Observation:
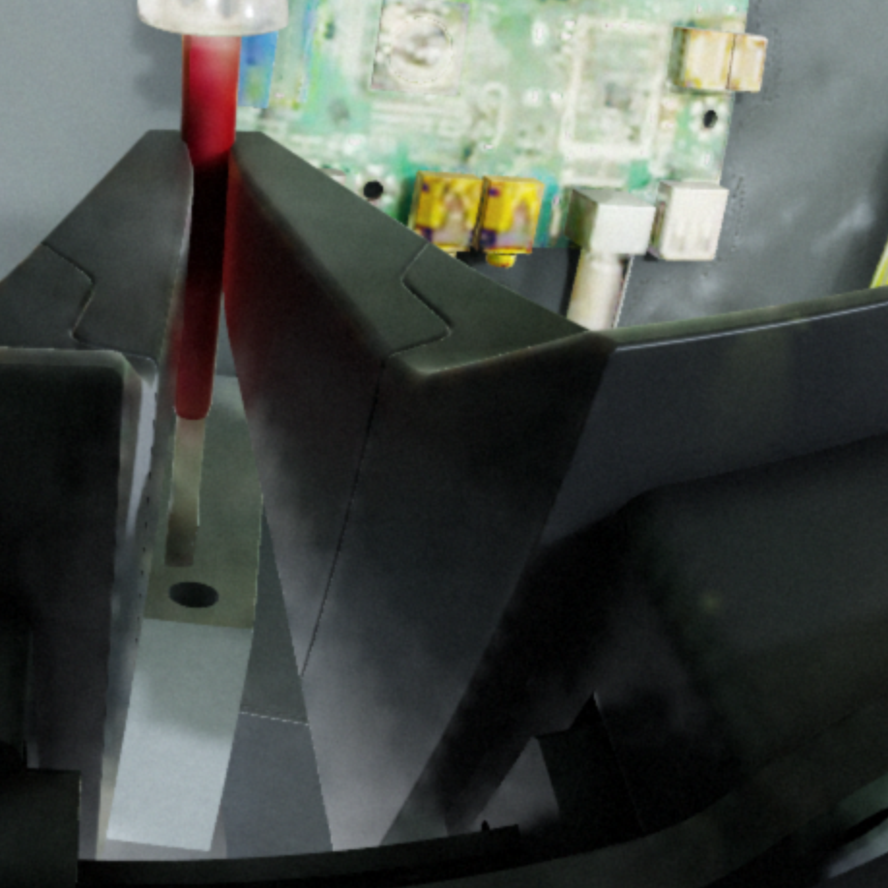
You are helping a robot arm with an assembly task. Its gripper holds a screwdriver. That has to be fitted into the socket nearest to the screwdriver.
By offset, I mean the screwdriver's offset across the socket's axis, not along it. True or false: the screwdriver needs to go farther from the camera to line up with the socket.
False
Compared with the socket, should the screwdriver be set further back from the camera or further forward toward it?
Further forward
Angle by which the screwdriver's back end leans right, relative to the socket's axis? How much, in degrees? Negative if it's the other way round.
-1
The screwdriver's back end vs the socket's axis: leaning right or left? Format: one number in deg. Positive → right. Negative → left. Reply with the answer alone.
-1
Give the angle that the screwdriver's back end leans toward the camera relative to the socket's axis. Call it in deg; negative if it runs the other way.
3
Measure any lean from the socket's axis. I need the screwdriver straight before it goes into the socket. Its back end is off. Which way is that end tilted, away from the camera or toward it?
Toward the camera.
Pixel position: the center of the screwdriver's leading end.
[178, 565]
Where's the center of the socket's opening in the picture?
[193, 594]
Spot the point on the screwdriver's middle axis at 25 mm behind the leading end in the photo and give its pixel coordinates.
[193, 393]
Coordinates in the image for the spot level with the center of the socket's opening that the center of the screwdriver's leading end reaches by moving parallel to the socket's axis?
[176, 577]
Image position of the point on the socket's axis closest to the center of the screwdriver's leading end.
[195, 582]
